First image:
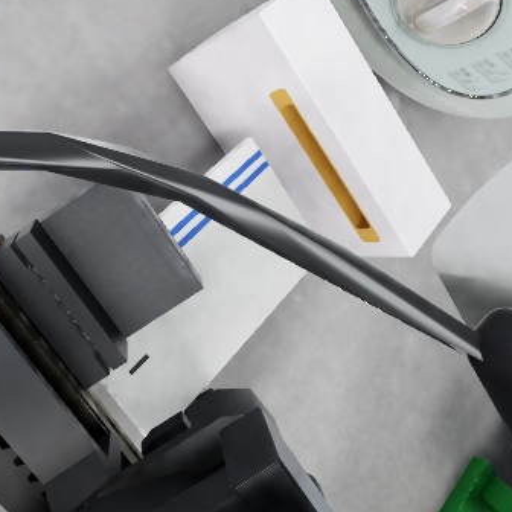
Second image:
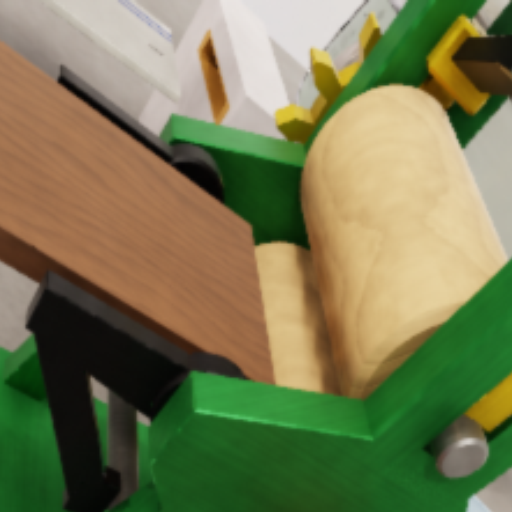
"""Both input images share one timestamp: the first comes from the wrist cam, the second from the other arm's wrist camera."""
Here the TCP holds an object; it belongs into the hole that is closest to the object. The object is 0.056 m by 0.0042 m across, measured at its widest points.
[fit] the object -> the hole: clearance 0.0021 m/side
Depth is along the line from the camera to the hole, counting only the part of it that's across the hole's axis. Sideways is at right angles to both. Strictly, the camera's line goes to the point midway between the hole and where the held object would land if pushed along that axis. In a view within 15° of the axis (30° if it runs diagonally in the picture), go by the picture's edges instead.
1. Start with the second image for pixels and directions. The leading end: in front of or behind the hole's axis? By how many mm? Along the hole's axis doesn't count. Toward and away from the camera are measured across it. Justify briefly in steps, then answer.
The second image: leading end at (174, 66), hole at (212, 77)
The first image: leading end at (286, 195), hole at (325, 168)
Let g be the gap along the axis, d the offset away from the second image's camera, and s the offset downward in the second image
s ≈ 6.3 mm
In the second image it looks 17.7 mm out along the axis: 0.94 g + 0.34 d = 17.7
In the first image it looks -3.6 mm across the axis (right is positive): -0.99 d - 0.14 s = -3.6
Solving: g = 17.8 mm, d = 2.7 mm
Final answer: 2.7 mm behind
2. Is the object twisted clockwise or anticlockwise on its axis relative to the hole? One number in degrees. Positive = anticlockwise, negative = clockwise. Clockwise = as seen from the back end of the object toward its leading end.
-2
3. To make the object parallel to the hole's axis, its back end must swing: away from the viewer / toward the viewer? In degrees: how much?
0°
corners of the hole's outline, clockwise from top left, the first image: (278, 107), (292, 103), (371, 228), (356, 229)
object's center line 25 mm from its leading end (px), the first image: (245, 236)
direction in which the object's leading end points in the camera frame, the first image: [0.67, -0.58, 0.47]
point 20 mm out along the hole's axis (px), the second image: (179, 49)
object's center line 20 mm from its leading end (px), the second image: (138, 39)
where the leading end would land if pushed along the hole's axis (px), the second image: (203, 90)
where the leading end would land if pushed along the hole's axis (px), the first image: (312, 168)
